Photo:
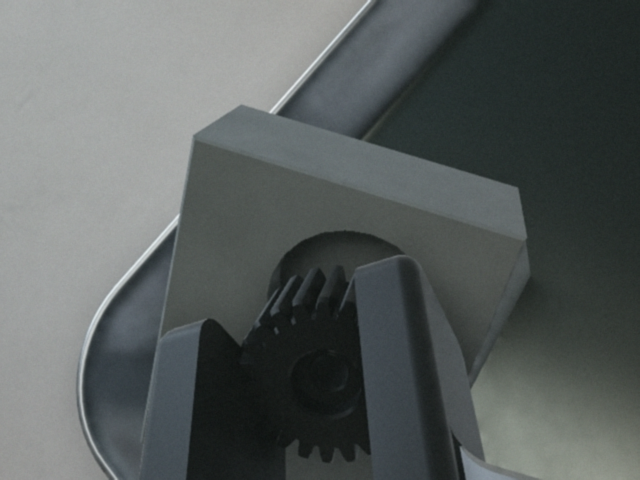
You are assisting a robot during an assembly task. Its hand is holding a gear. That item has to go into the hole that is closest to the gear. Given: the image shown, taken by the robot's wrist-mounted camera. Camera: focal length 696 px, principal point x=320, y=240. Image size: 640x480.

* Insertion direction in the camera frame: [0.20, -0.37, 0.91]
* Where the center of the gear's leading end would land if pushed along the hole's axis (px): x=347, y=319

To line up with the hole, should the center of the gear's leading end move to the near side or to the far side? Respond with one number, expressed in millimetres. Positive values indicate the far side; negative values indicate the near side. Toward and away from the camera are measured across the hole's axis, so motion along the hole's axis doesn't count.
-1.6
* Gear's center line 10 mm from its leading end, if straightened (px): x=325, y=383
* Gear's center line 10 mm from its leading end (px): x=327, y=377
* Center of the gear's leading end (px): x=339, y=341
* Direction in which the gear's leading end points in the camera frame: [0.18, -0.29, 0.94]
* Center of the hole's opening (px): x=349, y=309
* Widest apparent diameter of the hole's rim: 169 px
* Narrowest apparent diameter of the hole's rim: 148 px
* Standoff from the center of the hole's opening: 6.1 mm

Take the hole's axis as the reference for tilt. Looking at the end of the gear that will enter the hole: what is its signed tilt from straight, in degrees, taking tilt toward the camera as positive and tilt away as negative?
-5°
